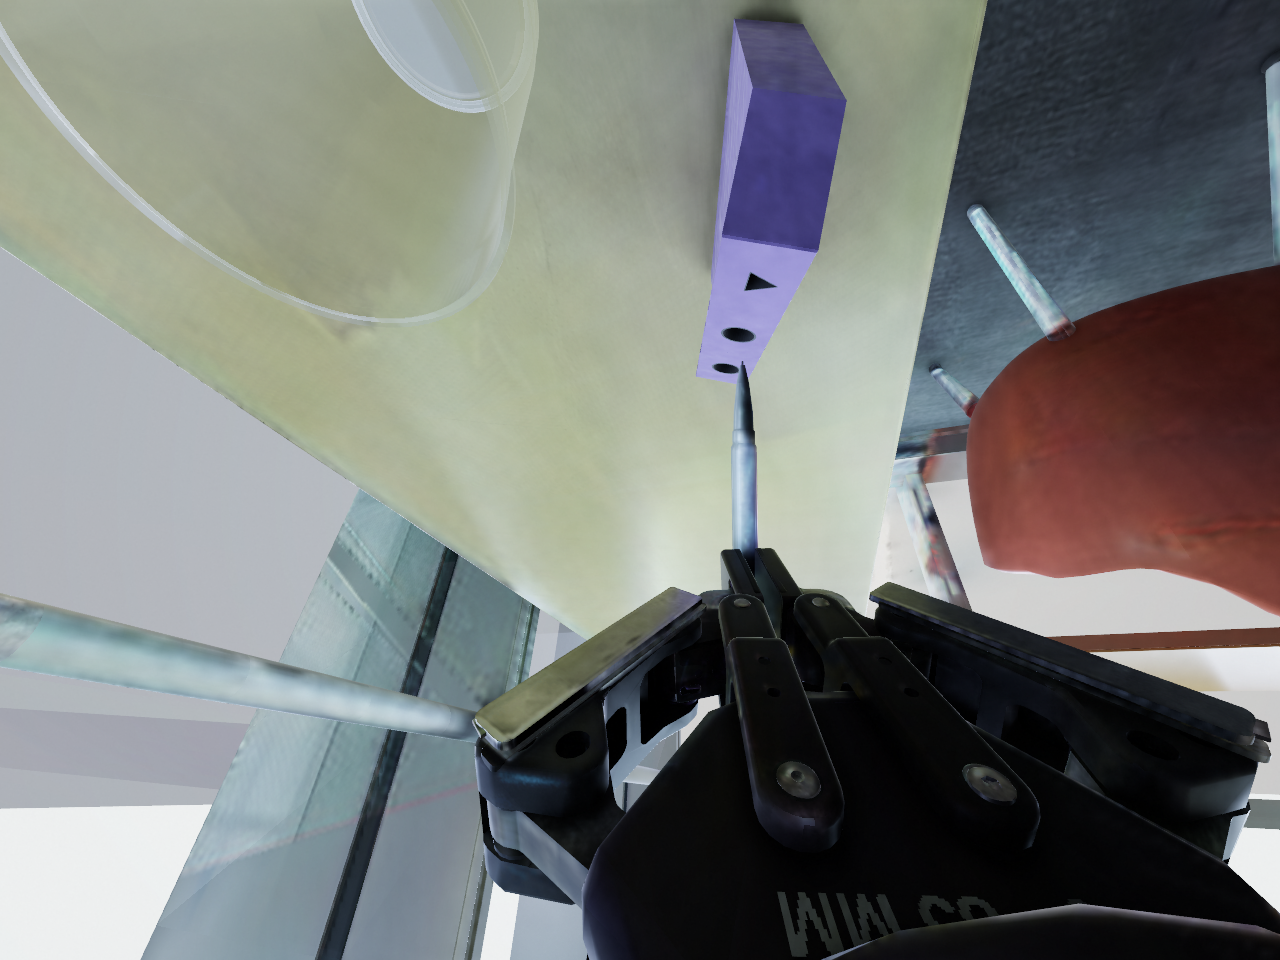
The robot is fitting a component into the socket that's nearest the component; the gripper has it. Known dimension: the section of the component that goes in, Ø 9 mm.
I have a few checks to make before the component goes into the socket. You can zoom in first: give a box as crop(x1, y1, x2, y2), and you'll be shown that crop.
crop(650, 300, 830, 480)
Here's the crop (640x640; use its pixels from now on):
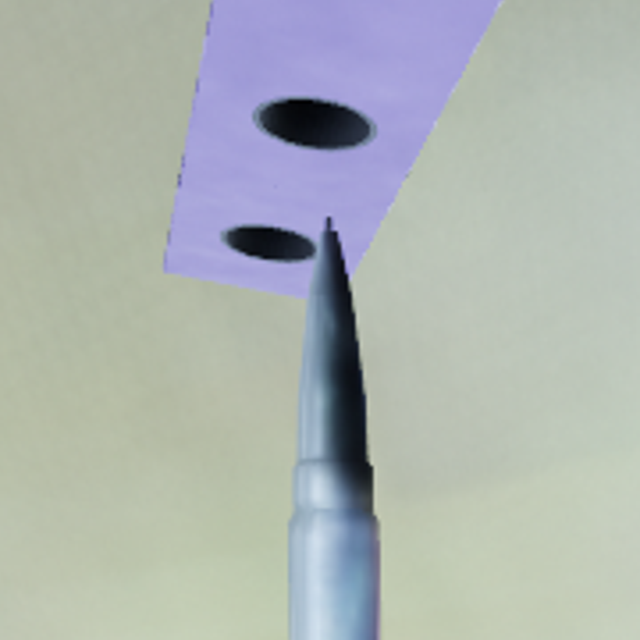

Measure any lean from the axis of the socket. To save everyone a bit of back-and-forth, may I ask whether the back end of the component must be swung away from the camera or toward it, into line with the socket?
Toward

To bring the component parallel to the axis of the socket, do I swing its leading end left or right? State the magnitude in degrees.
Right, 12 deg

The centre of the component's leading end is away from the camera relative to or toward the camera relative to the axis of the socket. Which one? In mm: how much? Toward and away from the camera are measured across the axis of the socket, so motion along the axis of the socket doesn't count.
Toward, 2.5 mm

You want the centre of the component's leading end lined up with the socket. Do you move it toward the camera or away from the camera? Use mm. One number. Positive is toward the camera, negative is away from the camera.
-2.5

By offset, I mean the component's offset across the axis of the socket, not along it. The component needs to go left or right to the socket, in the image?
Left

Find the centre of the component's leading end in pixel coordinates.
(328, 217)

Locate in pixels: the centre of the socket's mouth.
(314, 124)

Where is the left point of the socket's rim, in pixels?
(259, 116)

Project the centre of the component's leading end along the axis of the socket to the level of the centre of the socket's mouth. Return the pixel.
(348, 118)

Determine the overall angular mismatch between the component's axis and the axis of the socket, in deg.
14 deg
